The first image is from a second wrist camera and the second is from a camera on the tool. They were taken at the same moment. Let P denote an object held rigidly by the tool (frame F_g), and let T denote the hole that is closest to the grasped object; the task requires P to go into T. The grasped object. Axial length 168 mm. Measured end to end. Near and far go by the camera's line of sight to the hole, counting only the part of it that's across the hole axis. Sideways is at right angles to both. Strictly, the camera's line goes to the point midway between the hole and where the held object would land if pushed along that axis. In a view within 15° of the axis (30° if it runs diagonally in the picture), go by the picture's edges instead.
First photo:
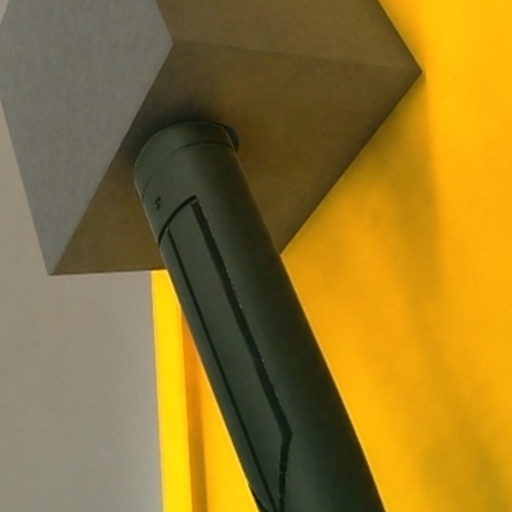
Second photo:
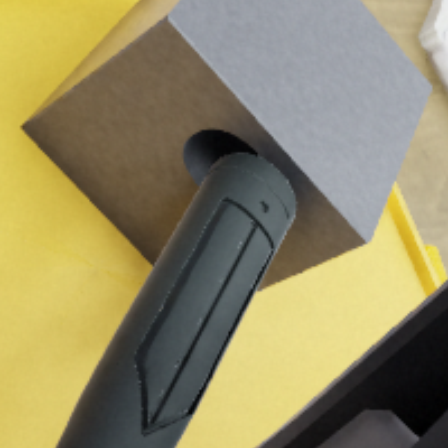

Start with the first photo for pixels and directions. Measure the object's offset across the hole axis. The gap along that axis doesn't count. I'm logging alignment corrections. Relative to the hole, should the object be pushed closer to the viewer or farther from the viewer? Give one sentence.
It should be pushed farther from the viewer.

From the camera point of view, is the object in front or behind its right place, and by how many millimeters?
In front, 6 mm
